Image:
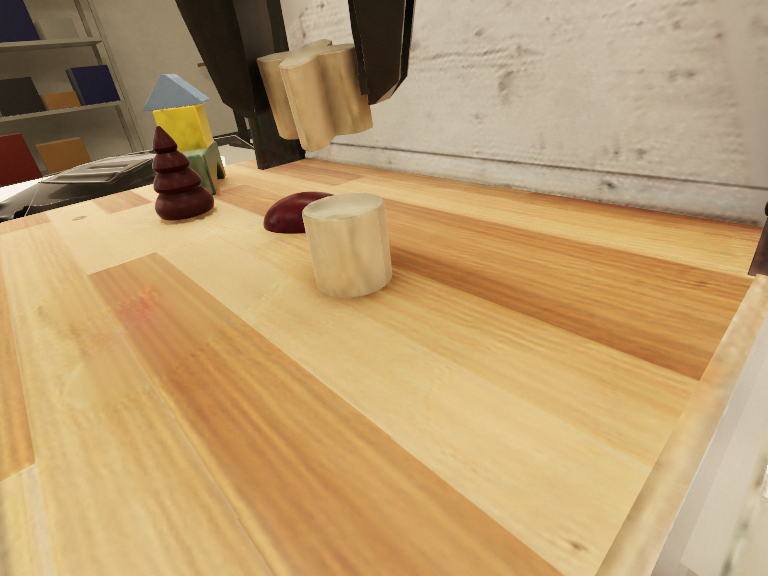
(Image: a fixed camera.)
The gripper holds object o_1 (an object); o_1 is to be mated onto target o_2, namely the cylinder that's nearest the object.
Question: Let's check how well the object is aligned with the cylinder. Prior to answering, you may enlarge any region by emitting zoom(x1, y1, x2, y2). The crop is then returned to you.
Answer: zoom(210, 0, 500, 290)
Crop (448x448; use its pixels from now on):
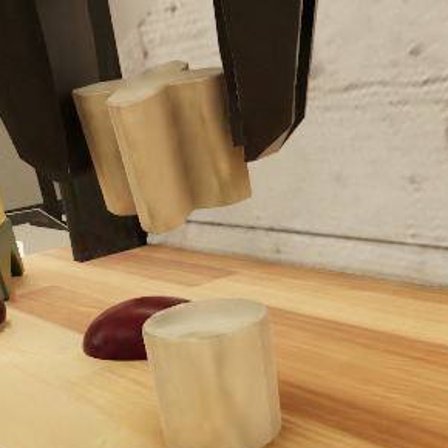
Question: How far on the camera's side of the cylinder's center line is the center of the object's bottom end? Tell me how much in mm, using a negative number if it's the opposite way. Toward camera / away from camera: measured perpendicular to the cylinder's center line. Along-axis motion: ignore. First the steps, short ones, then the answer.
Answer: Leading end at (178, 203), cylinder at (205, 315)
Gap along the axis ≈ 23.1 mm
Pushed straight on, it lands at (195, 304)
Its miss has a component of 12.2 px away from the camera
Scale that way ≈ 1.25 px/mm
Offset = 12.2 / 1.25 = 9.8 mm
Answer: -9.8
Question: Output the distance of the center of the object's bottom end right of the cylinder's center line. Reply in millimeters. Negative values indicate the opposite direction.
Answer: -1.7
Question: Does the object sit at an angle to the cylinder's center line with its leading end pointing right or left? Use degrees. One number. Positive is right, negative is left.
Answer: 4
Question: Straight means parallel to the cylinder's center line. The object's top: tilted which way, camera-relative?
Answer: Toward the camera.
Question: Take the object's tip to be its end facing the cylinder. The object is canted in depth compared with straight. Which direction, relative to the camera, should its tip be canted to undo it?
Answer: Toward the camera
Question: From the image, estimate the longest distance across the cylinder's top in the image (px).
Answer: 128 px
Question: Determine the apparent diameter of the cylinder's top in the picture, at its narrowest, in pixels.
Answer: 38 px
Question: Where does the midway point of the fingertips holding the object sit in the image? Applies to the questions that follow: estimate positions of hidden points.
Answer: (166, 160)
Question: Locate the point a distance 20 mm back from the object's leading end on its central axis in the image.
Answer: (155, 104)
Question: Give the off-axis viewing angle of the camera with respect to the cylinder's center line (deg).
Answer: 73°
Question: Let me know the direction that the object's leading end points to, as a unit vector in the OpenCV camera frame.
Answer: [0.14, 0.75, 0.65]
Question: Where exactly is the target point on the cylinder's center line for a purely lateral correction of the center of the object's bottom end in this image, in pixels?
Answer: (187, 208)
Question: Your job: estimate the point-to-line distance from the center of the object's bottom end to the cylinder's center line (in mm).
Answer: 9.9 mm
